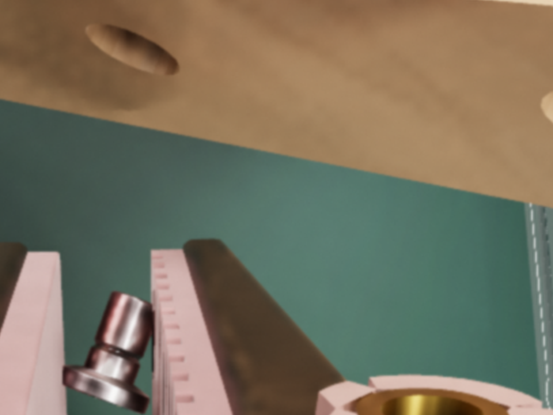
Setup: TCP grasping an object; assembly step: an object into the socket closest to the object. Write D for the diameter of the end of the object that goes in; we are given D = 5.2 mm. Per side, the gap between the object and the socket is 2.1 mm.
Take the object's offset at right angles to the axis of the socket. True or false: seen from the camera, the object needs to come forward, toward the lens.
True

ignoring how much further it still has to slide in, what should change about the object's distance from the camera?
make it closer

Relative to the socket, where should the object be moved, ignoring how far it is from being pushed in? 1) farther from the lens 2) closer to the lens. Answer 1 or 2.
2

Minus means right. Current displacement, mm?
-8.8 mm
